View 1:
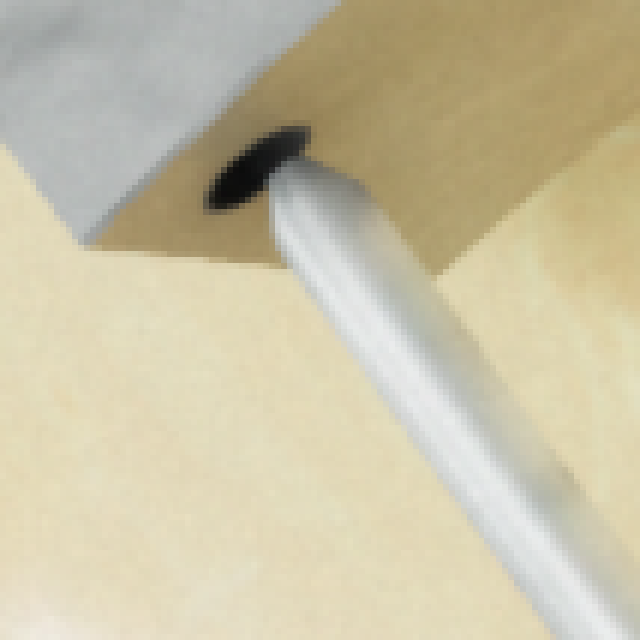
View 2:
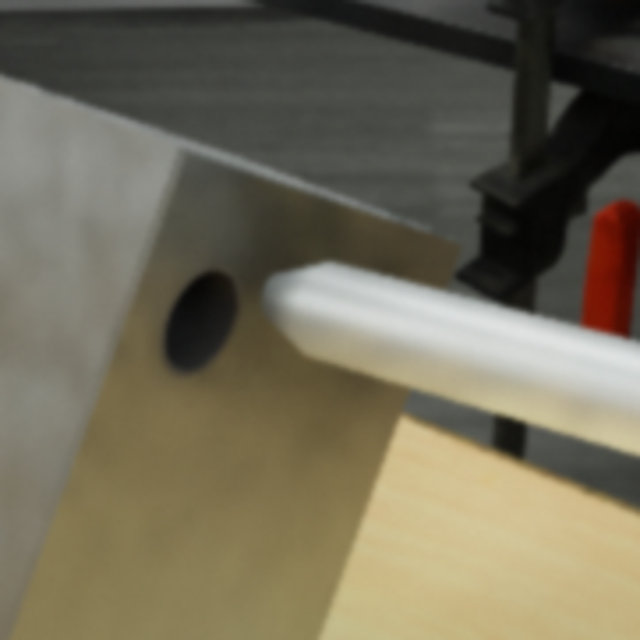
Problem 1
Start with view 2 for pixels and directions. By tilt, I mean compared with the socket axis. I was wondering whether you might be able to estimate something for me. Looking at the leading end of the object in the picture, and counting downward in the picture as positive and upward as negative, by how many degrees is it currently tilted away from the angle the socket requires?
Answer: +6°

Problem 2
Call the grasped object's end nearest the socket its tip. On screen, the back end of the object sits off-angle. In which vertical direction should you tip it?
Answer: Down

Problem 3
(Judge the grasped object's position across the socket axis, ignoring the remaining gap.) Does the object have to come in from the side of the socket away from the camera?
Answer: Yes

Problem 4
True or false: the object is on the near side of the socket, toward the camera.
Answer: False

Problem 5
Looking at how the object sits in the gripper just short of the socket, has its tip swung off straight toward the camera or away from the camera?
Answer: Its tip has swung 2° away from the camera.

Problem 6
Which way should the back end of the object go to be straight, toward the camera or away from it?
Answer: Away from the camera, by 2°.

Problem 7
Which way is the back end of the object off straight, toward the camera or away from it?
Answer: Toward the camera, by 2°.

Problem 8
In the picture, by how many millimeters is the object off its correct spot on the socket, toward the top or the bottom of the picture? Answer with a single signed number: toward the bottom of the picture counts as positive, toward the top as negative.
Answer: -3.5 mm
